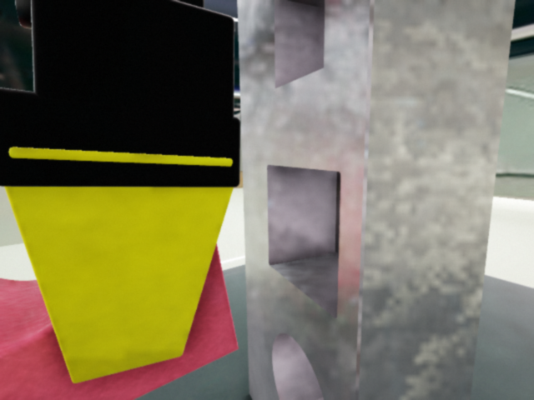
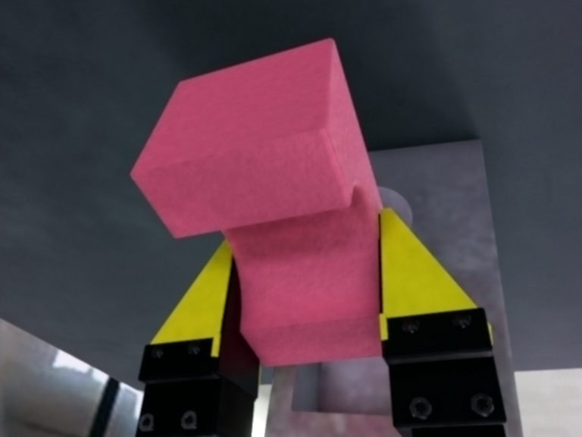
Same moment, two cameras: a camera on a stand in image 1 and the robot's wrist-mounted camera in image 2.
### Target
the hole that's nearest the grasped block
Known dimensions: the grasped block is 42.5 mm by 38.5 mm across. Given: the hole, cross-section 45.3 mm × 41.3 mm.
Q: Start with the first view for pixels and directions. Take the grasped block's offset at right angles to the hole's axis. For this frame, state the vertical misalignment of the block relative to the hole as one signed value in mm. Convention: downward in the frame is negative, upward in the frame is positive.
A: -3 mm

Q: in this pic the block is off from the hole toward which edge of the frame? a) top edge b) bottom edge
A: b

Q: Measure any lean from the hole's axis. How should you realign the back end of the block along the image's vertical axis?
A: Tilt it up

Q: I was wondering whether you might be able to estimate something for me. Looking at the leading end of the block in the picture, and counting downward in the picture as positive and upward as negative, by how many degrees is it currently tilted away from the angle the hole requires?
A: -8°

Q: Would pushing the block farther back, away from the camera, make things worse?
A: No

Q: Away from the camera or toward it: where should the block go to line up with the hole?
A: Away from it
